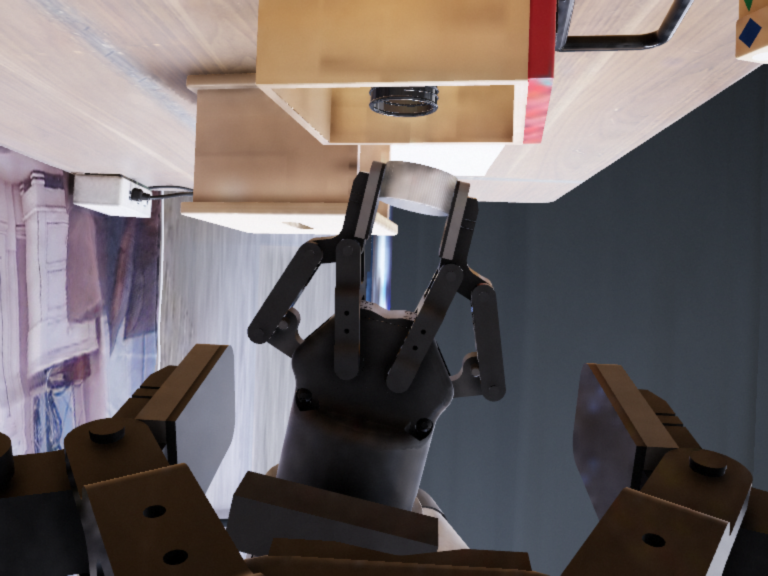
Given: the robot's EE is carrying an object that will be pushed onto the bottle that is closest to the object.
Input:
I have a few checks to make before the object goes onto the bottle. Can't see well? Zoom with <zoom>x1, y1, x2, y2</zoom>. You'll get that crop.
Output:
<zoom>350, 80, 530, 260</zoom>
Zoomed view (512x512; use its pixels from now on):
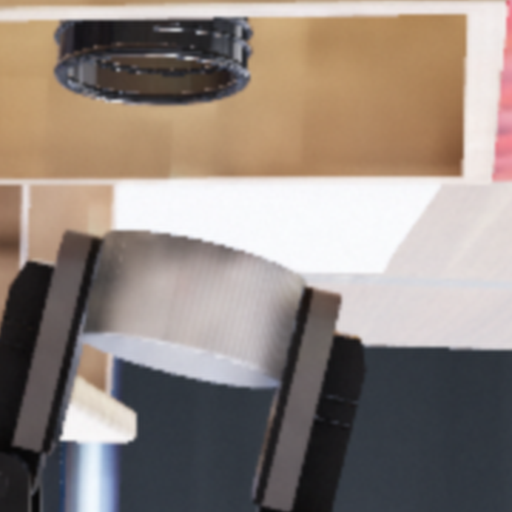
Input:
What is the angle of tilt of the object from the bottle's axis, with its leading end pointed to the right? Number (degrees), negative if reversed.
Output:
12
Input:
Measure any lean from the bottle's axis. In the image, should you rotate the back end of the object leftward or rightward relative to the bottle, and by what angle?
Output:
Rightward, 12°
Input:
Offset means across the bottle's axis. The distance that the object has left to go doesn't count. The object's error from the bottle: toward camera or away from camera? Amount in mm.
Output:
Away from camera, 20.9 mm.
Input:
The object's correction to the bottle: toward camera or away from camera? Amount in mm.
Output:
Toward camera, 20.9 mm.
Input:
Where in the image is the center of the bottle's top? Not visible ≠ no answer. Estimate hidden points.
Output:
[151, 81]
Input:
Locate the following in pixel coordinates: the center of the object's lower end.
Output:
[204, 259]
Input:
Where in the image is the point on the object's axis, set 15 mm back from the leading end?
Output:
[184, 342]
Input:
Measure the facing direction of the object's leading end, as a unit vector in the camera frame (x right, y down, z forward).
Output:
[0.23, -0.97, 0.01]
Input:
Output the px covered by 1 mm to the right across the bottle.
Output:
6.0
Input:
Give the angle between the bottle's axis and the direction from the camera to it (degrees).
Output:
75 deg
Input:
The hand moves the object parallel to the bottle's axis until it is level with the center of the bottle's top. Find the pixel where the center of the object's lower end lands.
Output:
[209, 115]
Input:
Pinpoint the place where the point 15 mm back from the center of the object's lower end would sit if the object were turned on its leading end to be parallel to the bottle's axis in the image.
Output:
[201, 345]
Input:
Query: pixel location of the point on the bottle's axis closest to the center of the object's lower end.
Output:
[146, 235]
